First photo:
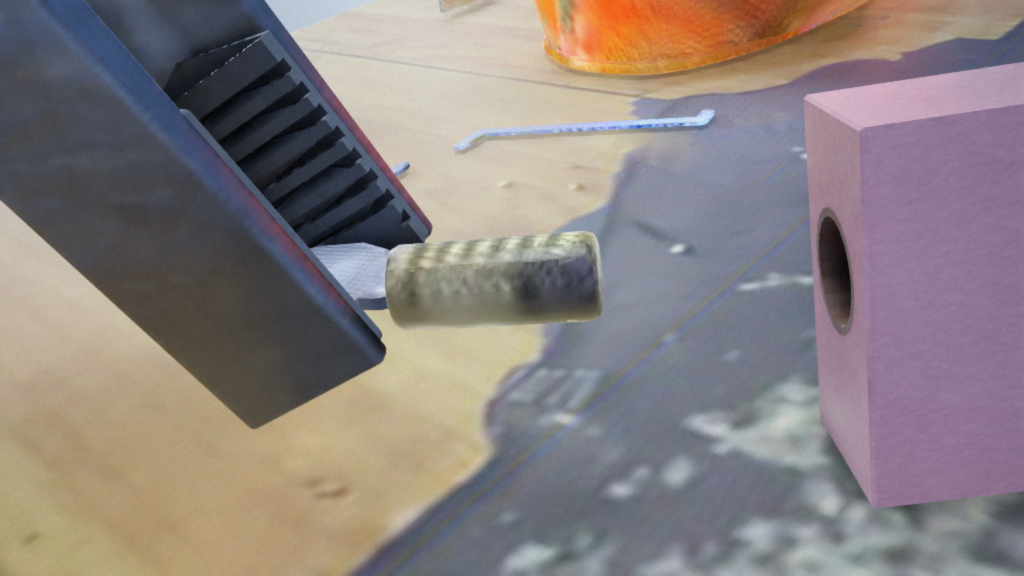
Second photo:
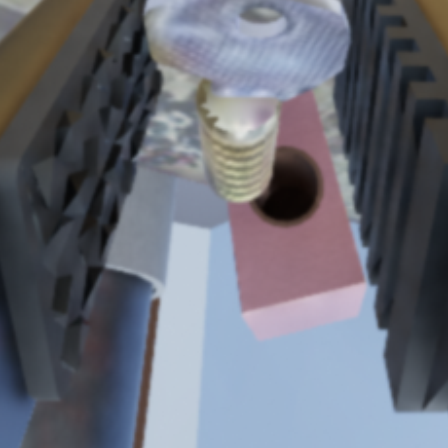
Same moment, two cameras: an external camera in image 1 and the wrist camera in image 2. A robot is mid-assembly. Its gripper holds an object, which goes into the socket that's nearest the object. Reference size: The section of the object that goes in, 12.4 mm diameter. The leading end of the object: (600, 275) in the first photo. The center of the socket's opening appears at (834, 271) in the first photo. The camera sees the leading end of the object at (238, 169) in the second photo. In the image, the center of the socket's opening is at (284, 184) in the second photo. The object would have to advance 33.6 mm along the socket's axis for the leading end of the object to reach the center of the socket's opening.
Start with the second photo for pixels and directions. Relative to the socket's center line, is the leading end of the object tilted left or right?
Left
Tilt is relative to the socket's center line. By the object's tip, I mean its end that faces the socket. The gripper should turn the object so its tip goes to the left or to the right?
So the tip goes to the right.
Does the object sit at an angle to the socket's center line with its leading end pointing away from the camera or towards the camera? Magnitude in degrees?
Away, 2°
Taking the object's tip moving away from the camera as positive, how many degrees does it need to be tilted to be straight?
-2°
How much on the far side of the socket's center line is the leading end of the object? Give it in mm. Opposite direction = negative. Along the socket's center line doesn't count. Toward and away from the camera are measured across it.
-7.0
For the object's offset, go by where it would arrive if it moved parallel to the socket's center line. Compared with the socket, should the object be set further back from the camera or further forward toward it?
Further back
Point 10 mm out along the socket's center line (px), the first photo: (764, 281)
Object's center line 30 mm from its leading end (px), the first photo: (390, 288)
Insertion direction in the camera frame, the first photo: [0.99, -0.14, -0.08]
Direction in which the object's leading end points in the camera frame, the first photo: [0.98, -0.06, -0.18]
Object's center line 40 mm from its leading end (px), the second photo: (238, 51)
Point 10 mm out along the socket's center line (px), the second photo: (282, 168)
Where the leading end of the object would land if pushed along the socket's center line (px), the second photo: (255, 225)
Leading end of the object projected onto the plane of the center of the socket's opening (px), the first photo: (849, 240)
